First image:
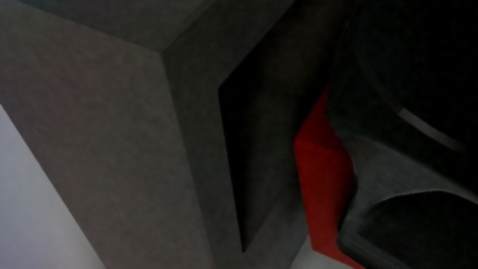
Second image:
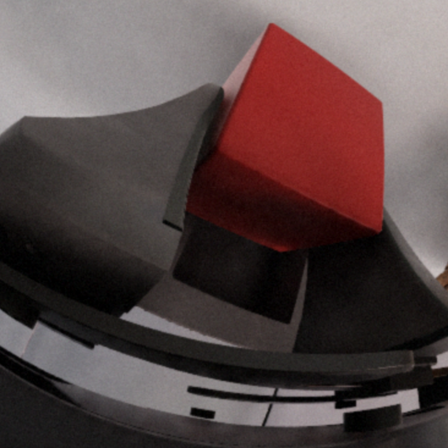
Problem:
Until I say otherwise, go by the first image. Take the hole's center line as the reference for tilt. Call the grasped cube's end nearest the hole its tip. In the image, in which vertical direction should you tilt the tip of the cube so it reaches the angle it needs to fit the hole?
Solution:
Up
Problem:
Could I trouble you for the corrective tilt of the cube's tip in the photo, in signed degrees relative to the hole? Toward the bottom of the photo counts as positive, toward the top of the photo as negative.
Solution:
-4°
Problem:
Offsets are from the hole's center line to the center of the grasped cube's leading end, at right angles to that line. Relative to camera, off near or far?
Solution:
Far
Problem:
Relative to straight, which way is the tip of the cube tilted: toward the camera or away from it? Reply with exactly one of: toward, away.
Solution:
away
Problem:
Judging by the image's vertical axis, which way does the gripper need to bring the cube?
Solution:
Up
